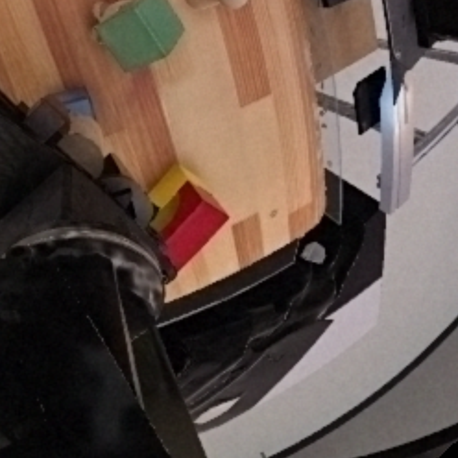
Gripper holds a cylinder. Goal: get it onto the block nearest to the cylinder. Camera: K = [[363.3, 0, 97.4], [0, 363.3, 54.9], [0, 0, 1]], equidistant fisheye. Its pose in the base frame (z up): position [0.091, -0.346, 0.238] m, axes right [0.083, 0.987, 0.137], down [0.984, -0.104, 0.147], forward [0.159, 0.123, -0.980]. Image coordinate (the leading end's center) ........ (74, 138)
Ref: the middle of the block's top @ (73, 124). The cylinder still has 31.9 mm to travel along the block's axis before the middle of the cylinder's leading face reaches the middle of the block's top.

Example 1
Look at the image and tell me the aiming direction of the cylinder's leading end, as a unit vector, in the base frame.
[0.00, 0.13, -0.99]
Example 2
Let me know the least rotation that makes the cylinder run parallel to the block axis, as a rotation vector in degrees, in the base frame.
[-8, 0, 0]
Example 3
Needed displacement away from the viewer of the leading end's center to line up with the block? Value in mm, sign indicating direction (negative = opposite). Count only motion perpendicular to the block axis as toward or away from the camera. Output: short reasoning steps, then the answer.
Leading end at (74, 138), block at (73, 124)
Gap along the axis ≈ 31.9 mm
Pushed straight on, it lands at (70, 119)
Its miss has a component of 5.9 px toward the viewer
Scale that way ≈ 1.56 px/mm
Offset = 5.9 / 1.56 = 3.8 mm
So: +3.8
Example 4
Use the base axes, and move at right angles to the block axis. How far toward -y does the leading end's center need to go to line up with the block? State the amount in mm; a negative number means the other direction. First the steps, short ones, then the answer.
Move to the right ≈ 0.7 mm, along [-0.10, 1.00, 0.00]
Move away from the viewer ≈ 3.8 mm, along [1.00, 0.10, 0.00]
y: 0.7 × 1.0 + 3.8 × 0.1 = 1.1 mm
So: -1.1
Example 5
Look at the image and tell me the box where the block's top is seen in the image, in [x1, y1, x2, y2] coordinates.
[43, 95, 101, 152]
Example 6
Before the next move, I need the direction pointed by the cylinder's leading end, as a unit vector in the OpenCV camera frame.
[0.00, -0.16, 0.99]
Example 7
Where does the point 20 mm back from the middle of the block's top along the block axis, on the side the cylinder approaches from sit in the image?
(75, 136)
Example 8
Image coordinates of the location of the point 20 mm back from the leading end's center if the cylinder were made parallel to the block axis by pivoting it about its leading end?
(78, 153)
